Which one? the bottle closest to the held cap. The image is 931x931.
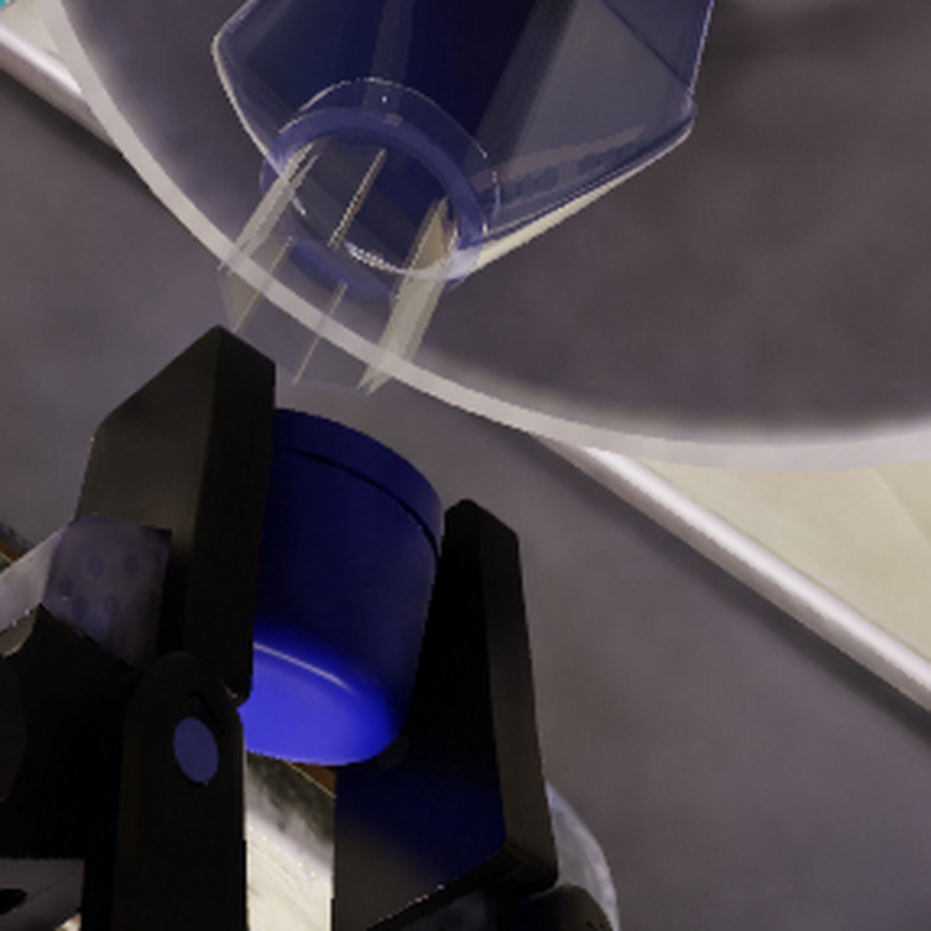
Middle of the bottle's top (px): [312, 316]
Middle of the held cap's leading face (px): [302, 488]
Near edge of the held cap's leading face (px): [342, 424]
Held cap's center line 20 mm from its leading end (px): [251, 677]
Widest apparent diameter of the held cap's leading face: 288 px
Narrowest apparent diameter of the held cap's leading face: 137 px
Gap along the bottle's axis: 19.7 mm
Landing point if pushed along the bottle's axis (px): [362, 361]
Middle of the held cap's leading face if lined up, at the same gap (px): [246, 438]
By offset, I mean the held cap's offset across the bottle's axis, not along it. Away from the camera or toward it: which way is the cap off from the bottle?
away
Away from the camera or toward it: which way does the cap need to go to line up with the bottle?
toward
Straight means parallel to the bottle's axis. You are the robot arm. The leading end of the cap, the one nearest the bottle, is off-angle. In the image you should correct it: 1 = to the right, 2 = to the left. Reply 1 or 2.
1
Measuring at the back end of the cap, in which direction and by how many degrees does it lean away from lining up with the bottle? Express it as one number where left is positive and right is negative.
-10°
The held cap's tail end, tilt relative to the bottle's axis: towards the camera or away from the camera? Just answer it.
Away
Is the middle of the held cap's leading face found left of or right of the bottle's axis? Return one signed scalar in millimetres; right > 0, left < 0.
7.9
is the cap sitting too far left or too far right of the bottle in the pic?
too far right
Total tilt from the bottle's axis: 12 degrees
